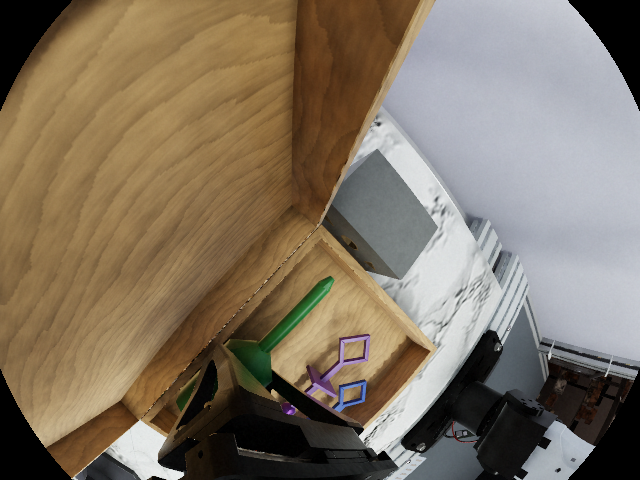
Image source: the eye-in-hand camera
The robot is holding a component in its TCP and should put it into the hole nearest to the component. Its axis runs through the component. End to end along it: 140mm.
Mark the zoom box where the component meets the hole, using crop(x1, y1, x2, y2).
crop(260, 210, 390, 340)
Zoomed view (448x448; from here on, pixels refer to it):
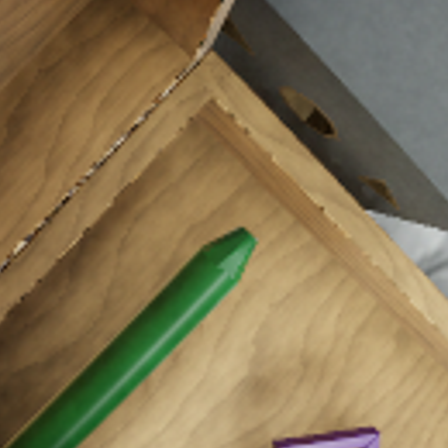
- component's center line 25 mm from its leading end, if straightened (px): (153, 339)

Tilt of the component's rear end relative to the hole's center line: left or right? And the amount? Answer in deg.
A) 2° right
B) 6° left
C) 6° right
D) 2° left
D

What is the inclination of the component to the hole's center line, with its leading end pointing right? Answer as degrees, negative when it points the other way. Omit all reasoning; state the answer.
2
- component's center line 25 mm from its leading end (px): (151, 335)

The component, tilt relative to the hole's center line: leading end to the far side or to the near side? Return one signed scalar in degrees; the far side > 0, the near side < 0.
-5
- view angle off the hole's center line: 74°
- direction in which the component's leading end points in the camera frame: [0.69, -0.72, 0.11]
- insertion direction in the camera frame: [0.66, -0.72, 0.20]
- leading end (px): (249, 232)
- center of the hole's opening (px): (308, 113)

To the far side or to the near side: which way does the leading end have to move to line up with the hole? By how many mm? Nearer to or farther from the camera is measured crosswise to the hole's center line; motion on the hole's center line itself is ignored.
Unclear from this view: probably between 5.0 mm to the near side and 5.0 mm to the far side. A closer look or another angle would help.
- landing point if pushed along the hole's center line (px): (331, 138)
